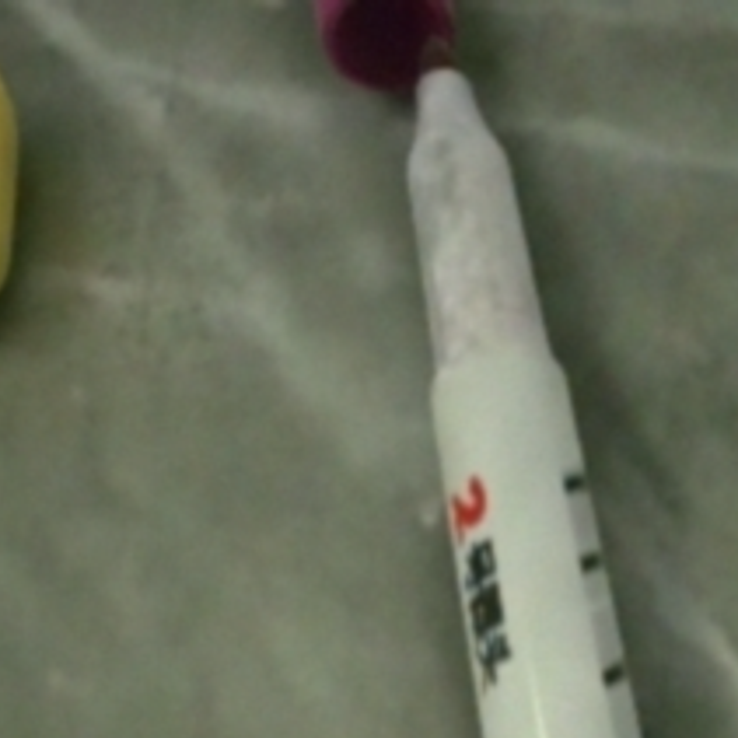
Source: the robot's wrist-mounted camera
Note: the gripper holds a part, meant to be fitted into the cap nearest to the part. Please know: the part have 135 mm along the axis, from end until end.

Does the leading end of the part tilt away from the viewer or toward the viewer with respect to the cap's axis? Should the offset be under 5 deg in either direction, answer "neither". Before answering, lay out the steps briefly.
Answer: Leading end at (434, 42)
50 mm back along its center line: (529, 563)
If it were straight, that would be at (548, 608)
The difference has a component of 41.2 px toward the viewer
At about 5.68 px/mm, that's 41.2 / 5.68 = 7.3 mm
Its tail end leans asin(7.3 / 50) = 8° that way, so its leading end points away from the viewer
=> Away
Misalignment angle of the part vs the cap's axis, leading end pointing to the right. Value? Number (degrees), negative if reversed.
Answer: 1
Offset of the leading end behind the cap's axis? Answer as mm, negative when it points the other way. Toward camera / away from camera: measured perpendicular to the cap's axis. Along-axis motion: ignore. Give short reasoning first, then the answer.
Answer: Leading end at (434, 42), cap at (390, 41)
Gap along the axis ≈ 0.9 mm
Pushed straight in, it lands at (432, 33)
Its miss has a component of 1.2 px toward the viewer
Scale that way ≈ 10.2 px/mm
Offset = 1.2 / 10.2 = 0.1 mm
=> -0.1
